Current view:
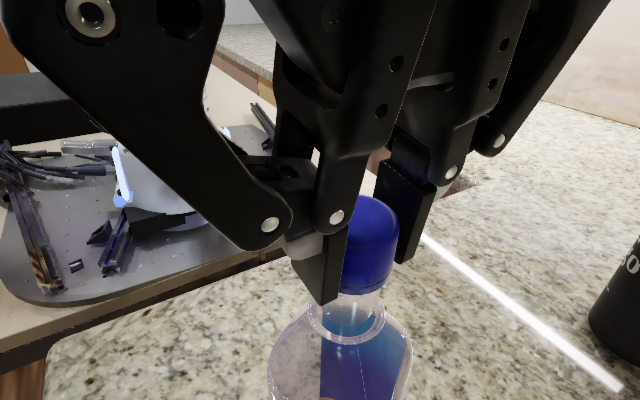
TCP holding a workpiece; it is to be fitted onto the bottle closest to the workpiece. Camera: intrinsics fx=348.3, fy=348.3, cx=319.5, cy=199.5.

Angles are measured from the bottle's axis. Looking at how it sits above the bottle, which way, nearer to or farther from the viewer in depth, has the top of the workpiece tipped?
Toward the viewer
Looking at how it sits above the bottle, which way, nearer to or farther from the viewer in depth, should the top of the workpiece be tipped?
Away from the viewer
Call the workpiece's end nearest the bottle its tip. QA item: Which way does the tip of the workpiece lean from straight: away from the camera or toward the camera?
The tip leans 5° away from the camera.
